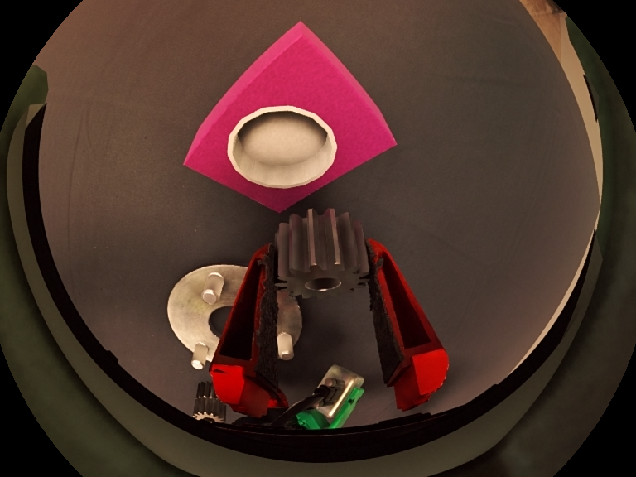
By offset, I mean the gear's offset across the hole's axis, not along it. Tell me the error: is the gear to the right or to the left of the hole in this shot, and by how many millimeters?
To the right, 16 millimeters
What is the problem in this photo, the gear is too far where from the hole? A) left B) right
B
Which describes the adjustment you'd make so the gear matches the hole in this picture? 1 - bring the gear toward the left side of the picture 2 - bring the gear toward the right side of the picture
1
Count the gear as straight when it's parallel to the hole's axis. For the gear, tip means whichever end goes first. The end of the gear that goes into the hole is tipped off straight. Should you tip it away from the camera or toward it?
toward
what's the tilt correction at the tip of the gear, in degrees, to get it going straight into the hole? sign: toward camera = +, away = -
+4°
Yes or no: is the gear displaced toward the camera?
No
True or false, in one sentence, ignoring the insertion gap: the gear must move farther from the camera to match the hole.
False, it must not move farther from the camera.
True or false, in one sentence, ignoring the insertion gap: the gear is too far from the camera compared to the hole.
True, it is too far from the camera.
